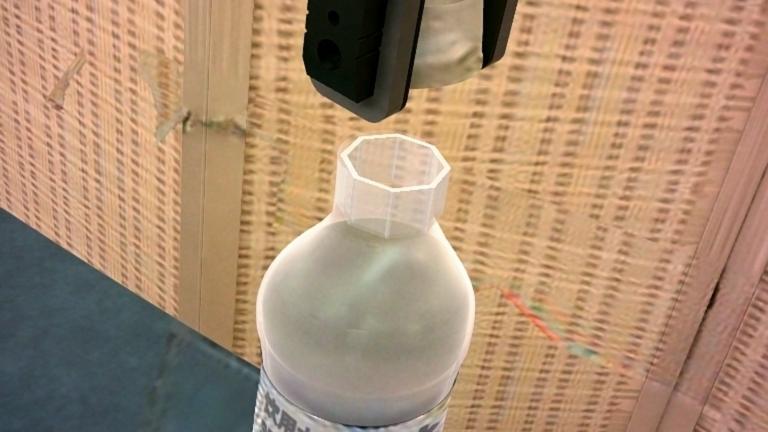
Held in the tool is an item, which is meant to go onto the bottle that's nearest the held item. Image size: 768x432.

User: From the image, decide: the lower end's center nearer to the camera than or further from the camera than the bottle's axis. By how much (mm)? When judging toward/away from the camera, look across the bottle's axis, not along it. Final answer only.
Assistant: further, 2.3 mm

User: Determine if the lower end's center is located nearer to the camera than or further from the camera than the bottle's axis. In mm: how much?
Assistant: further, 2.3 mm

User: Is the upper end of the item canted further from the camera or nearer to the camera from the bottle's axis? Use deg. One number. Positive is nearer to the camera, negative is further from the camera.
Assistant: -5

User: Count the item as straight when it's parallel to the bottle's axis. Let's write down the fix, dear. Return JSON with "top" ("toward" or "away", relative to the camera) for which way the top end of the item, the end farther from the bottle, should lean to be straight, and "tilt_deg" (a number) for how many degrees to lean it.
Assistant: {"top": "toward", "tilt_deg": 5}

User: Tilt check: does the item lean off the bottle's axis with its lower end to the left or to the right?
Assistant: right

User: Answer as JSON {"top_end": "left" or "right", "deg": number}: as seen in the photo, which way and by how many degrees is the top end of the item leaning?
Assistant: {"top_end": "left", "deg": 7}

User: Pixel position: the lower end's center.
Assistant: (411,62)

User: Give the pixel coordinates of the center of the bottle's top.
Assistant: (395,161)

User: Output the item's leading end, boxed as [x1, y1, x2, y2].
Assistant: [341, 39, 482, 88]

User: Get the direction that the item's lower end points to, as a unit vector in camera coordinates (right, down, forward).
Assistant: [0.00, 0.87, 0.49]

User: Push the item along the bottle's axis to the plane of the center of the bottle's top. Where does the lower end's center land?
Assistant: (398,156)
